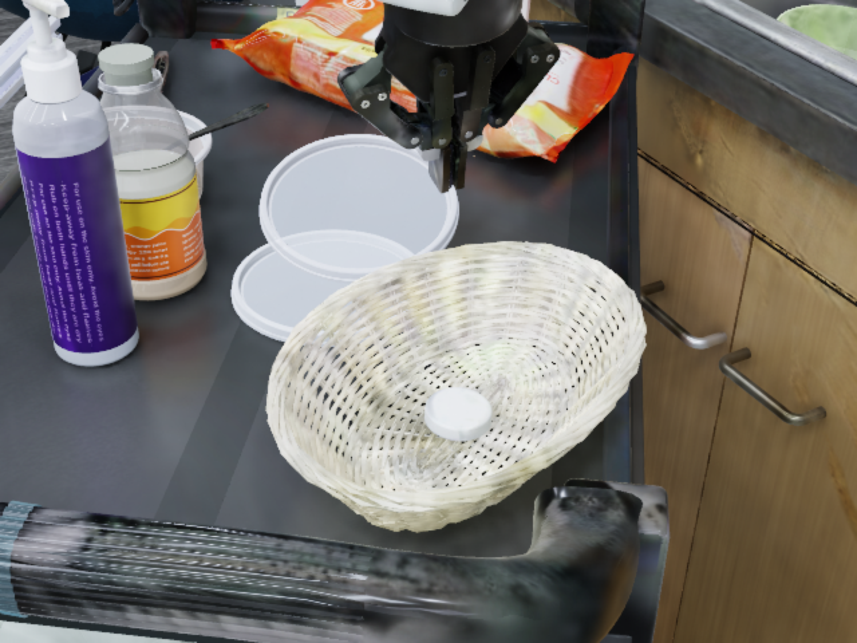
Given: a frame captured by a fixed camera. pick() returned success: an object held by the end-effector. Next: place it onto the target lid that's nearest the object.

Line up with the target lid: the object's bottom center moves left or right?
left

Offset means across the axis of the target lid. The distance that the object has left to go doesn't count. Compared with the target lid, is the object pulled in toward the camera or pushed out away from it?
Pushed out

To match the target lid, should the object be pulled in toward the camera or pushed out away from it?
Pulled in

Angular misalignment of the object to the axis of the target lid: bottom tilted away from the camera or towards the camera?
away

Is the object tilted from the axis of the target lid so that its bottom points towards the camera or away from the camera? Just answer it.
away

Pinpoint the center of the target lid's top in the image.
[330, 278]

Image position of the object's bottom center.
[359, 209]

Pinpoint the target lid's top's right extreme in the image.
[427, 275]

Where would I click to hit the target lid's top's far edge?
[329, 228]

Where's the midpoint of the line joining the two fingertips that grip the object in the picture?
[445, 180]

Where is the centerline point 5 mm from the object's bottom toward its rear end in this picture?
[359, 203]

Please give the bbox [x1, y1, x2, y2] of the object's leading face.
[259, 141, 458, 283]

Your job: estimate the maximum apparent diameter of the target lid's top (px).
194 px

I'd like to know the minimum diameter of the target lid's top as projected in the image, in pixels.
104 px

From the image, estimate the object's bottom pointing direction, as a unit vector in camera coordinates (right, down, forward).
[-0.03, 0.64, 0.77]

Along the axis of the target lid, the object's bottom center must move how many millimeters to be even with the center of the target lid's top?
37 mm

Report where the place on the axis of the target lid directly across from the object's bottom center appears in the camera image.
[327, 224]

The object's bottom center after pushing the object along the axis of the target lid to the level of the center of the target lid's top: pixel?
[360, 262]
